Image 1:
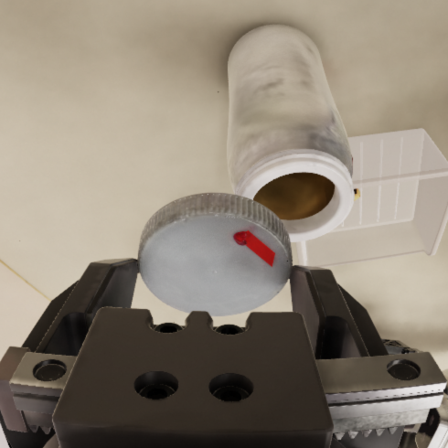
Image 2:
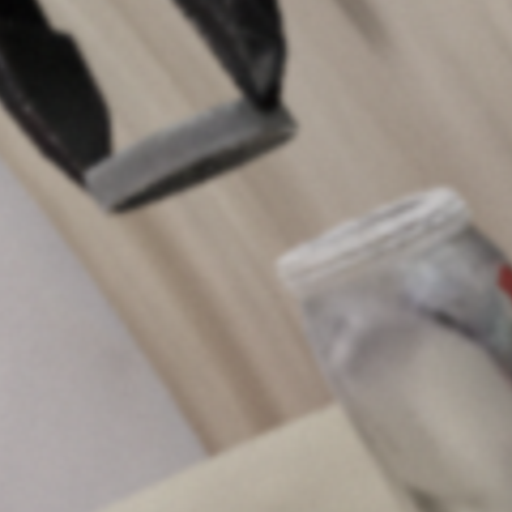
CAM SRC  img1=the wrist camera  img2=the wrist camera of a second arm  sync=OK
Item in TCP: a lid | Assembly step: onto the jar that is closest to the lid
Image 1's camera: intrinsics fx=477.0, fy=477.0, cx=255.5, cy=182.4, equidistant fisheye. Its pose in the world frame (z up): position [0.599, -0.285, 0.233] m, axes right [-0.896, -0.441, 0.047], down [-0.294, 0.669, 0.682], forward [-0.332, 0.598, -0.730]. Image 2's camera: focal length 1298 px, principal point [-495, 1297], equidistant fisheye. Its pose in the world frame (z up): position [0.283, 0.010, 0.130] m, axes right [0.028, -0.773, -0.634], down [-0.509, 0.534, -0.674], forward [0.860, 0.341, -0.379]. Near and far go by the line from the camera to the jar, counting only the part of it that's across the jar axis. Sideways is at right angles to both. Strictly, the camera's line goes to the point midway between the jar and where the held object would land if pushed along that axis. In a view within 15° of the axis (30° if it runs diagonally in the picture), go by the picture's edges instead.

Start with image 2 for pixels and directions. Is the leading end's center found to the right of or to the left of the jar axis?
Left
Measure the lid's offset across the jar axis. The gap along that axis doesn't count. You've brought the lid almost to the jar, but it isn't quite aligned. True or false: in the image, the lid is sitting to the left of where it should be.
True
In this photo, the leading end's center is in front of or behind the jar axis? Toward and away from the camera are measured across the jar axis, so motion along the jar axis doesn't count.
Behind
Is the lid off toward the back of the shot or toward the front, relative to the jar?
Toward the back
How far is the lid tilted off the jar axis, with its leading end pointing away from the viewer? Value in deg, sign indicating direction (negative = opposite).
-5
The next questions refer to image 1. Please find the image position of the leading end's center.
[215, 251]
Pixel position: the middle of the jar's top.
[295, 206]
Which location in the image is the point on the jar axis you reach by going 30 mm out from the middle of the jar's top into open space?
[305, 270]
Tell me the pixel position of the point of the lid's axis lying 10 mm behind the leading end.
[214, 273]
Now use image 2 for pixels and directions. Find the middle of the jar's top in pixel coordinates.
[362, 223]
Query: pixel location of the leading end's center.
[202, 172]
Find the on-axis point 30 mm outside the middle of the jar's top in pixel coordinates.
[278, 97]
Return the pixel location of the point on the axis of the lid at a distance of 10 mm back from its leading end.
[177, 133]
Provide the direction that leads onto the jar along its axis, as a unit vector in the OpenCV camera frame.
[0.63, 0.67, 0.38]
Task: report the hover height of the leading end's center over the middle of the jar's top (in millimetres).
23.5
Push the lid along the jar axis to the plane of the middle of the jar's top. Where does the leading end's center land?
[263, 262]
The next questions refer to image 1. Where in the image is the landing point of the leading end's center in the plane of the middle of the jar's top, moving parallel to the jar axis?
[215, 201]
